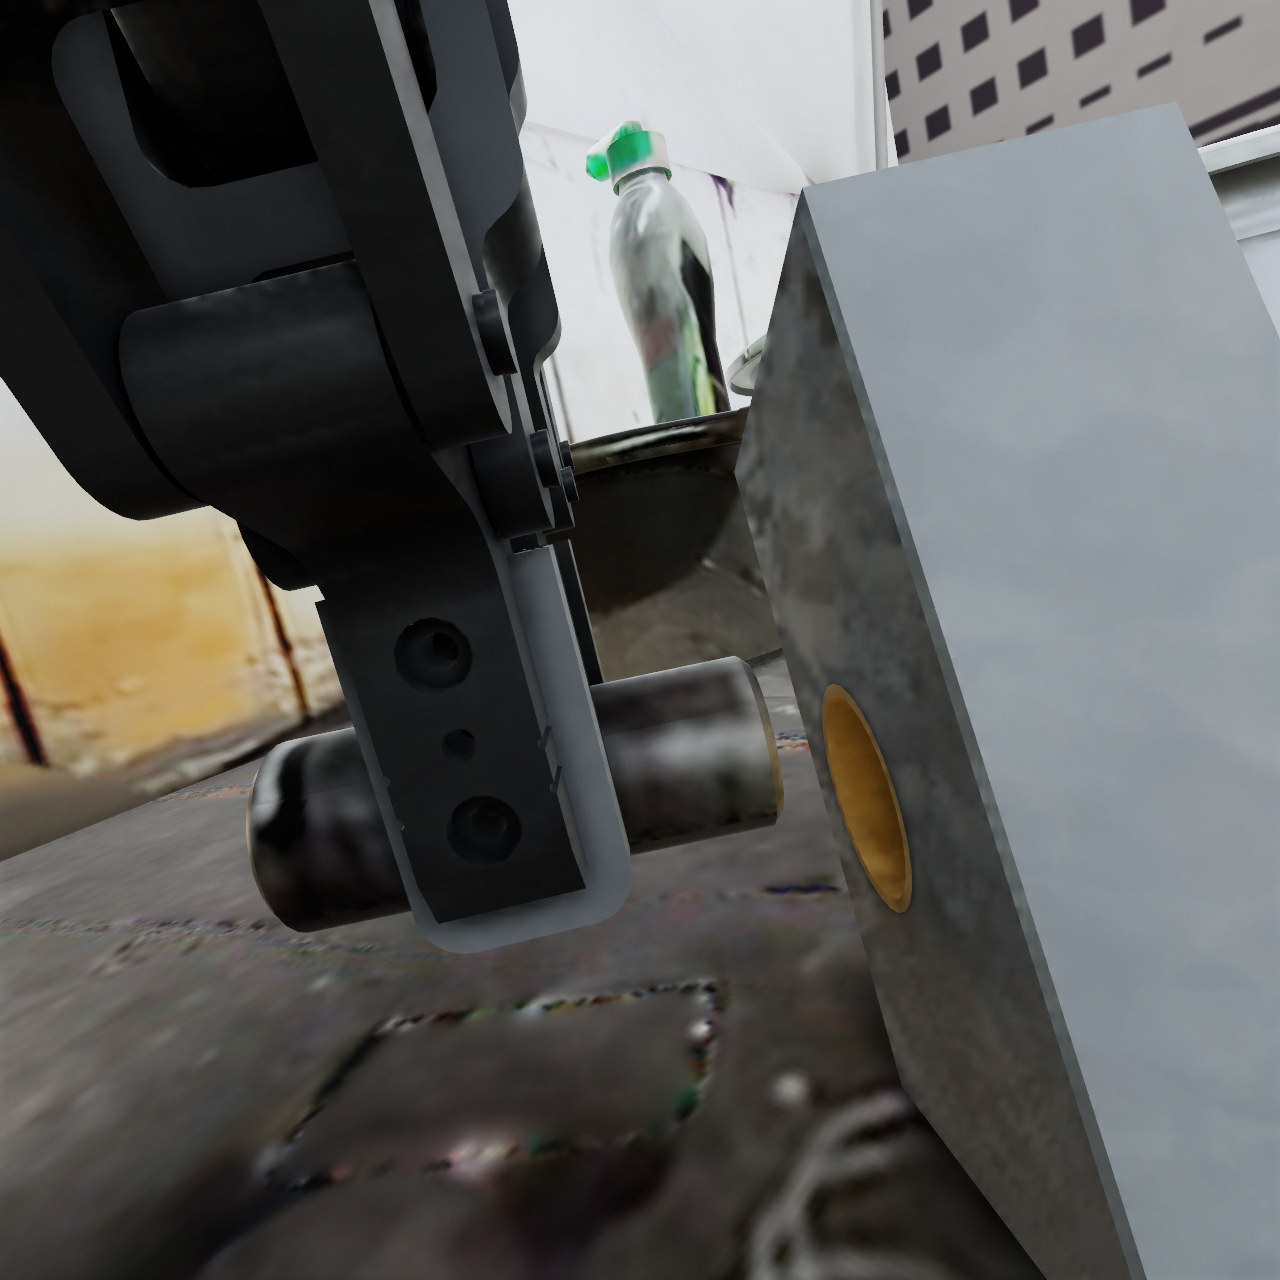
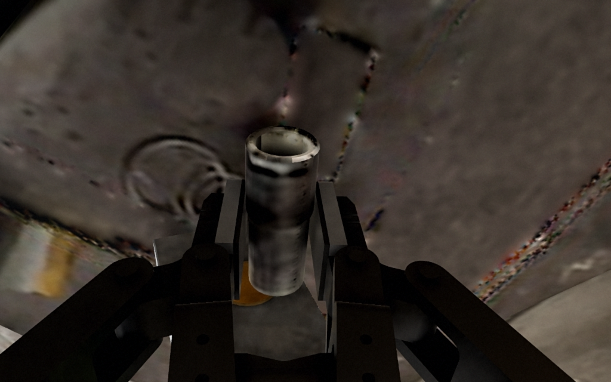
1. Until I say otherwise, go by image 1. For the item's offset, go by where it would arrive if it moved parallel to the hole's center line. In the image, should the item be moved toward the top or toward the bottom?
Bottom
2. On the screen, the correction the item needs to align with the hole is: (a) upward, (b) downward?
(b) downward
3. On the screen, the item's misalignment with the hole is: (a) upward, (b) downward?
(a) upward
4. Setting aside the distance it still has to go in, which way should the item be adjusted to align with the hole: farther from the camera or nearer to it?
Nearer
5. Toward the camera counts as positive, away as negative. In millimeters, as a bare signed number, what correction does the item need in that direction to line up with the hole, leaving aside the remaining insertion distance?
8.1
